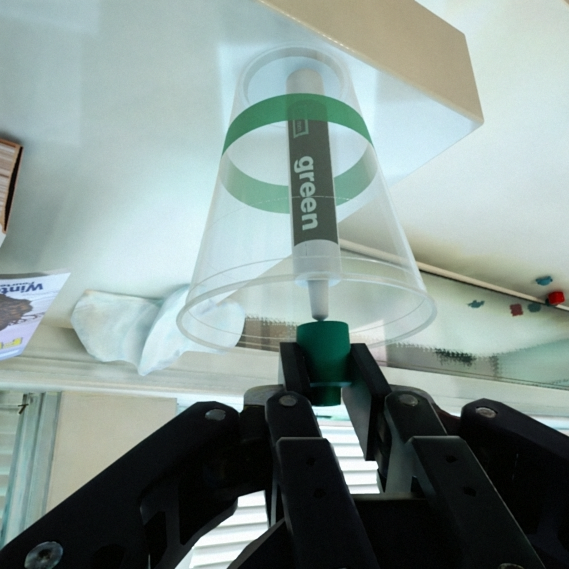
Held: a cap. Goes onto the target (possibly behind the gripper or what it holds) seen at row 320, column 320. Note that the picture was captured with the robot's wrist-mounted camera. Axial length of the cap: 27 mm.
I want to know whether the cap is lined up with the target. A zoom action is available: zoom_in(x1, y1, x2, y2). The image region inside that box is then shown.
zoom_in(260, 290, 400, 430)
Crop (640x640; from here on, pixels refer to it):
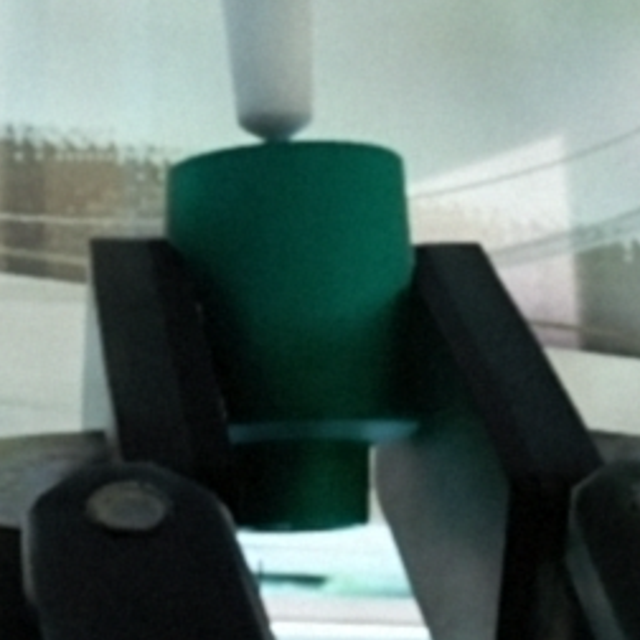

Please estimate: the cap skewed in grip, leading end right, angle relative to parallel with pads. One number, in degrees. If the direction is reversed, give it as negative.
0

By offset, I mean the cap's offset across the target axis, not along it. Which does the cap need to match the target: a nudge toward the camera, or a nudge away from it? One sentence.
It needs a nudge away from the camera.

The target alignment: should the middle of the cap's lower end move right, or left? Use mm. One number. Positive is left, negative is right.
0.4

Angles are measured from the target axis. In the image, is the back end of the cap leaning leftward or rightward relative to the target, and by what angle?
Leftward, 2°

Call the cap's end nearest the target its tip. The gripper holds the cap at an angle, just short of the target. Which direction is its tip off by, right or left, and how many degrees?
Right, 2 degrees

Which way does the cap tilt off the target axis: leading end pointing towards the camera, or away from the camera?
Towards

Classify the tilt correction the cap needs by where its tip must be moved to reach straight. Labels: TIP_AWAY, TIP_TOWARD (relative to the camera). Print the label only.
TIP_AWAY
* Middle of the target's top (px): (276, 140)
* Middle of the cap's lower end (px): (282, 162)
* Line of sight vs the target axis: 73°
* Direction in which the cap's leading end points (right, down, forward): [-0.01, -0.95, 0.31]
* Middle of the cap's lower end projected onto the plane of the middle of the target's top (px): (281, 133)
